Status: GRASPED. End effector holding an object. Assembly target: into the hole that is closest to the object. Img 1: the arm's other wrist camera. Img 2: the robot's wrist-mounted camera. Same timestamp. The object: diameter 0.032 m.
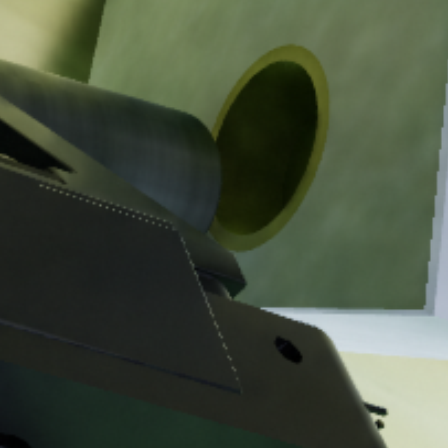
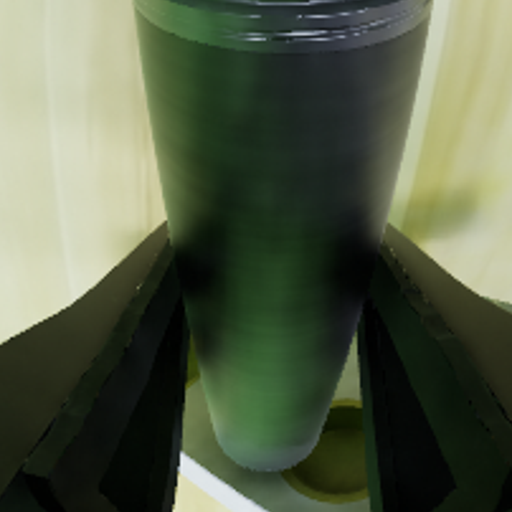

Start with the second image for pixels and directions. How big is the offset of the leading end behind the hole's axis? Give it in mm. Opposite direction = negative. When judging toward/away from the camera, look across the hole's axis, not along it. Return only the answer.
10.0
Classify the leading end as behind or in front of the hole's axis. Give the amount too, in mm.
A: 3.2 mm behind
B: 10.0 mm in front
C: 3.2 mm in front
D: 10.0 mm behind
D
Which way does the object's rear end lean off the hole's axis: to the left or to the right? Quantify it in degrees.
right, 7 degrees
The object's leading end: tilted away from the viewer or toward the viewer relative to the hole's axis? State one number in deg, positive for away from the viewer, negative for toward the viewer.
16
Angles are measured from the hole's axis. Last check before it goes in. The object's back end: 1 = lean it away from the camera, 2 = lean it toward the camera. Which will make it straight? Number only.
1
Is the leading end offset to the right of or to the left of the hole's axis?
left
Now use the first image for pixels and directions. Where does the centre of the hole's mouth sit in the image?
(258, 147)
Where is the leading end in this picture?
(162, 188)
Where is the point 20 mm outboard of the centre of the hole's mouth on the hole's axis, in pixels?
(152, 114)
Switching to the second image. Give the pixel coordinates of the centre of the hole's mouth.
(341, 448)
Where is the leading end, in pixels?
(267, 423)
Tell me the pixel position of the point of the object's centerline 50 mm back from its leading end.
(271, 356)
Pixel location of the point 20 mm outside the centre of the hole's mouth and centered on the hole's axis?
(338, 414)
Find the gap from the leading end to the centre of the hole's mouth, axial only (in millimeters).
6.3 mm
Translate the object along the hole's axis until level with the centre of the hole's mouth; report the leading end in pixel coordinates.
(270, 433)
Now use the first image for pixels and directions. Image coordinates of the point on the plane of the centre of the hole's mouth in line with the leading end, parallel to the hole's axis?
(192, 197)
